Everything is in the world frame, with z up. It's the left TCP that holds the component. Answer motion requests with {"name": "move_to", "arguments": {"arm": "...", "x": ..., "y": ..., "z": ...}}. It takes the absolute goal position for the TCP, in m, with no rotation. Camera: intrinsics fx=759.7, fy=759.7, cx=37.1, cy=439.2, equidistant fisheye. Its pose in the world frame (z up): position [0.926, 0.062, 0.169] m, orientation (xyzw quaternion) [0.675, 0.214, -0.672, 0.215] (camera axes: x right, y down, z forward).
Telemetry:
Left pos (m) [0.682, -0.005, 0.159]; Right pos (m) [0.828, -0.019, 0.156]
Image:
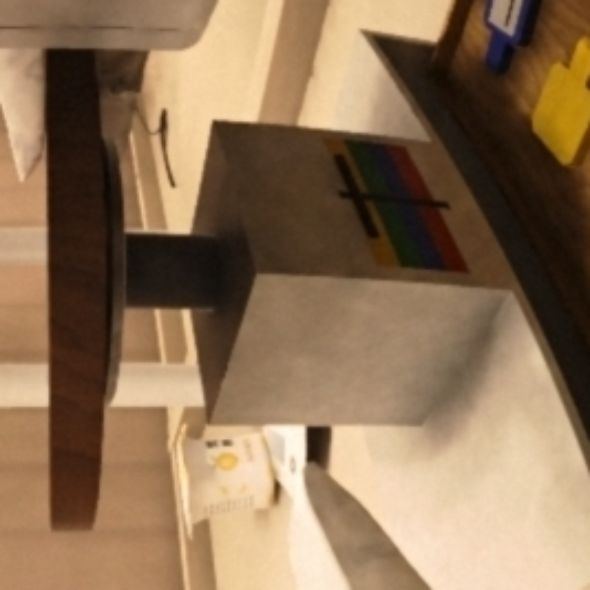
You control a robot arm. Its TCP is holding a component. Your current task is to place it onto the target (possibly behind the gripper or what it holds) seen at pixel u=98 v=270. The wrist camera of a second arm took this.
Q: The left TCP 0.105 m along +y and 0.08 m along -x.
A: {"name": "move_to", "arguments": {"arm": "left", "x": 0.602, "y": 0.100, "z": 0.159}}
